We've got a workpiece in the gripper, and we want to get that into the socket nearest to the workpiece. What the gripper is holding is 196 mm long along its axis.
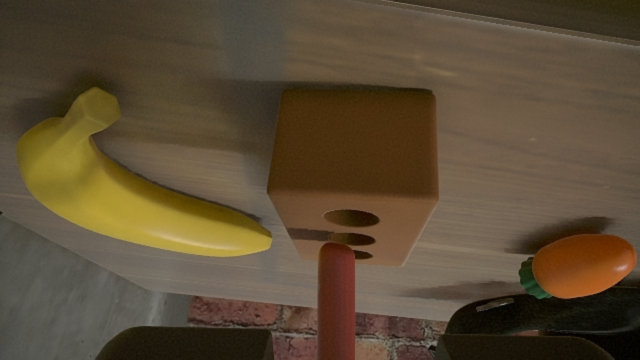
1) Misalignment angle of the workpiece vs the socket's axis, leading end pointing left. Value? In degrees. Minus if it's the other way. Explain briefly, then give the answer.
Leading end at [336, 244]
30 mm back along its center line: [329, 320]
If it were straight, that would be at [330, 321]
The difference has a component of 0.8 px left
At about 2.64 px/mm, that's 0.8 / 2.64 = 0.3 mm
Its rear end leans asin(0.3 / 30) = 1° that way, so its leading end points right
Answer: -1
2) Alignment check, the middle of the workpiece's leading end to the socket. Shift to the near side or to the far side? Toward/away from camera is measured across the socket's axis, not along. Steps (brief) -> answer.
Leading end at [336, 244], socket at [351, 239]
Gap along the axis ≈ 3.2 mm
Pushed straight in, it lands at [336, 236]
Its miss has a component of 1.8 px to the near side
Scale that way ≈ 0.65 px/mm
Offset = 1.8 / 0.65 = 2.8 mm
Answer: far side
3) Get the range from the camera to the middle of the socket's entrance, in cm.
17.3 cm
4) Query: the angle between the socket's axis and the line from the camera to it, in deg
75
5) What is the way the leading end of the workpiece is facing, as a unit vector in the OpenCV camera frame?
[0.10, -0.90, 0.43]
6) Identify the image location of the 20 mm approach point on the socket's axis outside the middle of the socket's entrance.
[348, 288]
